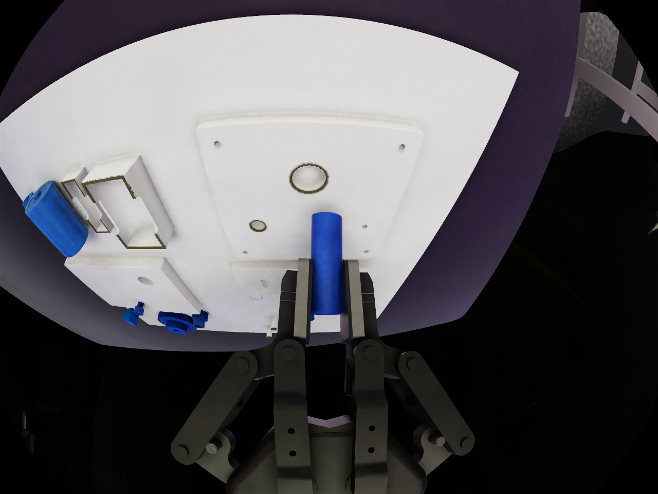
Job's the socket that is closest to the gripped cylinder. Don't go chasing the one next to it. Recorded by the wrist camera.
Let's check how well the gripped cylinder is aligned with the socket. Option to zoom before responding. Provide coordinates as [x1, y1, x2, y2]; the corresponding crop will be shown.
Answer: [250, 110, 470, 330]
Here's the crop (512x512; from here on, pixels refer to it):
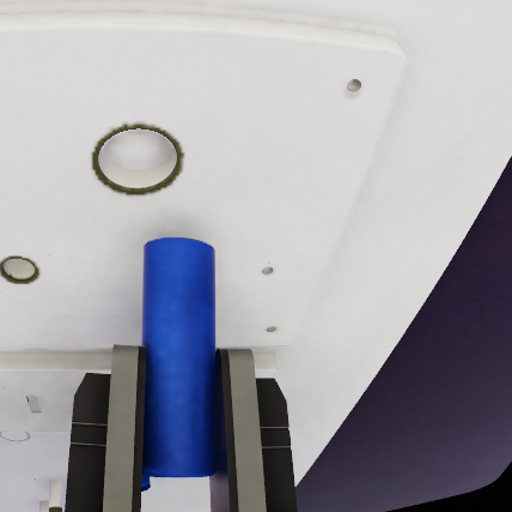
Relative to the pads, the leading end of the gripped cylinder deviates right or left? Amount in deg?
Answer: left, 1°
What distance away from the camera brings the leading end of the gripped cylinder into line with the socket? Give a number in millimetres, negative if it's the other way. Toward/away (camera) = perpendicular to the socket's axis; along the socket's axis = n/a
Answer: -10.3
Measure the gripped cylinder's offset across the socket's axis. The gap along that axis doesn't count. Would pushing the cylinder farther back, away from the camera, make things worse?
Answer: Yes
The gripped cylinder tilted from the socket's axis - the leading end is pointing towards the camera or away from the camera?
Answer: towards
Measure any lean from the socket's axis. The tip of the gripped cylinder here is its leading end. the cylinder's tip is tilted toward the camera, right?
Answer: yes
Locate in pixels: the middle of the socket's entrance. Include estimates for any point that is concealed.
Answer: [137, 161]
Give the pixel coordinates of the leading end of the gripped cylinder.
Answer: [179, 246]
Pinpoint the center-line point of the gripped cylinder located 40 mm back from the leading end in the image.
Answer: [177, 432]
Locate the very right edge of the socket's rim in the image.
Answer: [177, 159]
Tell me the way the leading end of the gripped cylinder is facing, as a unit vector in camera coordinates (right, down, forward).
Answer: [0.01, -0.98, 0.18]
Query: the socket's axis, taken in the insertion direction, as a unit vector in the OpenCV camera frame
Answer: [-0.07, -0.81, 0.58]
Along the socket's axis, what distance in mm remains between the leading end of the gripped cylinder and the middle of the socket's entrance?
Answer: 17.5 mm
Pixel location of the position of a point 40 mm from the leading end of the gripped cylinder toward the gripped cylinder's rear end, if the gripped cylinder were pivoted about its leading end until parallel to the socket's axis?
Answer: [193, 411]
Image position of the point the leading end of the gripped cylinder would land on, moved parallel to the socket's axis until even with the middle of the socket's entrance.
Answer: [174, 193]
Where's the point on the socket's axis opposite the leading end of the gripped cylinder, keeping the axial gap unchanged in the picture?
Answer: [138, 214]
